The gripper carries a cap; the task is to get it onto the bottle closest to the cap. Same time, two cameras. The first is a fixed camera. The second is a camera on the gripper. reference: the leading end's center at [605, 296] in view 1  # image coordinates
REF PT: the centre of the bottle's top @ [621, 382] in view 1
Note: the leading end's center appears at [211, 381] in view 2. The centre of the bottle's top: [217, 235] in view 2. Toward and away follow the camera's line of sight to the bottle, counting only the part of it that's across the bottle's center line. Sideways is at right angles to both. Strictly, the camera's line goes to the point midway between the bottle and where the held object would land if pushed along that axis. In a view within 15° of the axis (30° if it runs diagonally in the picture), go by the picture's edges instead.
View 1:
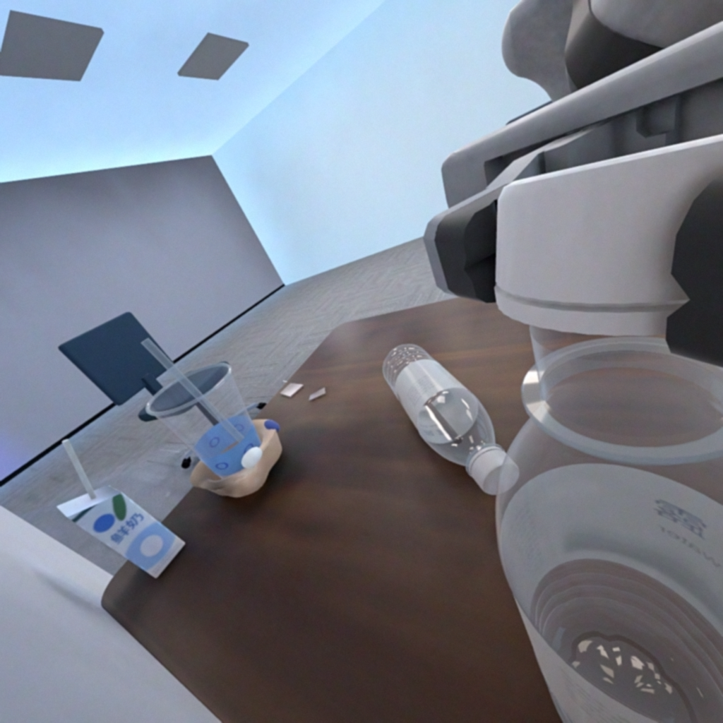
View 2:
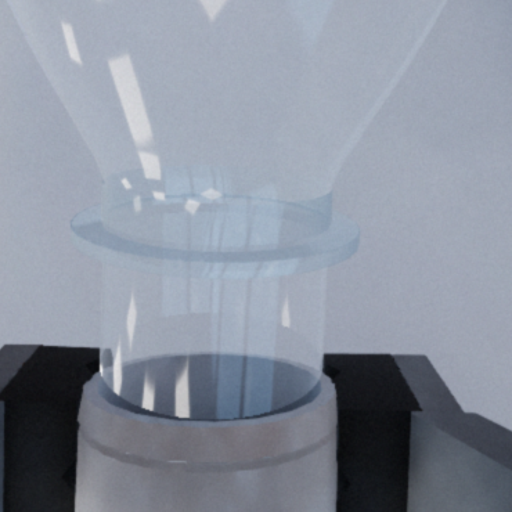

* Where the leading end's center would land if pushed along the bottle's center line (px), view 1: [609, 389]

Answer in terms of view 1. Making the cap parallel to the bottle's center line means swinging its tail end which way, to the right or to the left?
Left
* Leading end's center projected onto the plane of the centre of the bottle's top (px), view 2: [216, 229]

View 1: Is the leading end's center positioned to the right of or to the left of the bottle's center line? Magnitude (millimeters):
1.8 mm left

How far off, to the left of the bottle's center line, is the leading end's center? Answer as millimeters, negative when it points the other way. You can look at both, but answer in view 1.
1.8
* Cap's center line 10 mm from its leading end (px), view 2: [208, 469]
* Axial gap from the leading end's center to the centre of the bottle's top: 19.1 mm
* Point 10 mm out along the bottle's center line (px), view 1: [621, 337]

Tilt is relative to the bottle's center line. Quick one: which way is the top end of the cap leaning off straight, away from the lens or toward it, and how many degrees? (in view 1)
Away from the lens, 9°

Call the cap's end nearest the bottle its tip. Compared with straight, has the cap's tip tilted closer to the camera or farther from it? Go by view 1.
Closer to the camera.

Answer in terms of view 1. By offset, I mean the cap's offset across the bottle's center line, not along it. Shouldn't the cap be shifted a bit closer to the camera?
No
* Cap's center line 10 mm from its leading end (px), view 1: [616, 226]
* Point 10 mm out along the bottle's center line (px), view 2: [214, 318]
